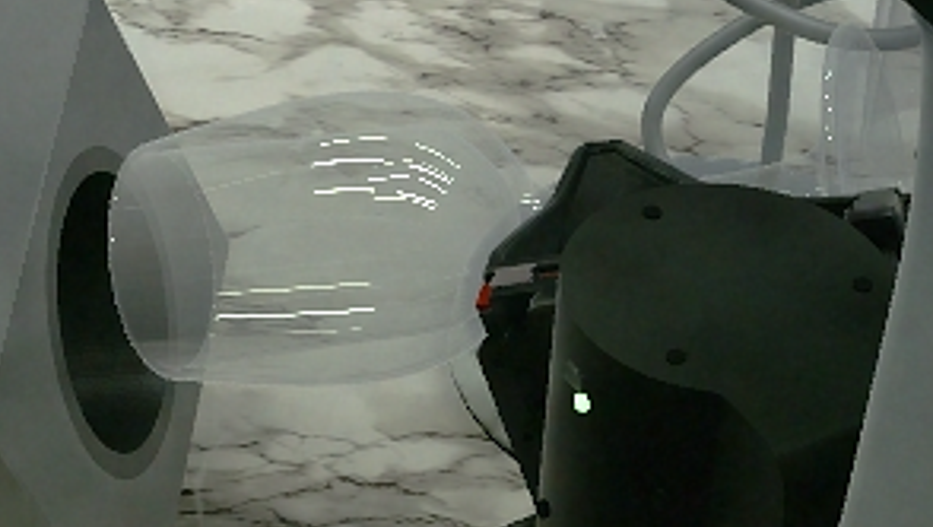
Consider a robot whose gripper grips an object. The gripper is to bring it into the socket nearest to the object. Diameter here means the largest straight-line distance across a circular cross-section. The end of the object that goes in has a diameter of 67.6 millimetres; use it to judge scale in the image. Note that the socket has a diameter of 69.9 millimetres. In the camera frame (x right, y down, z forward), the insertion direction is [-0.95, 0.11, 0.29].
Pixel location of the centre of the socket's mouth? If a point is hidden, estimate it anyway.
(115, 311)

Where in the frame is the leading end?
(162, 261)

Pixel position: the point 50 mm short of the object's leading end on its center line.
(348, 238)

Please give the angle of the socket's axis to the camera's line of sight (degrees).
68°

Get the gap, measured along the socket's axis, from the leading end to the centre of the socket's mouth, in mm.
13.3 mm

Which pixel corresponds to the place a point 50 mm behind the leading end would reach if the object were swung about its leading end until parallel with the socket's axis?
(354, 240)

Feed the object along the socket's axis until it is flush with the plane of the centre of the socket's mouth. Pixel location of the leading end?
(112, 266)

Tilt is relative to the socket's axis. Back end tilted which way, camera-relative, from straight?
Toward the camera.

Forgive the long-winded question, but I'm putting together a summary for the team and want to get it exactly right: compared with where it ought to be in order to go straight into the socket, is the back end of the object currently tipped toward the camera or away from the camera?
Toward

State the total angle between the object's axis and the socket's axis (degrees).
5°
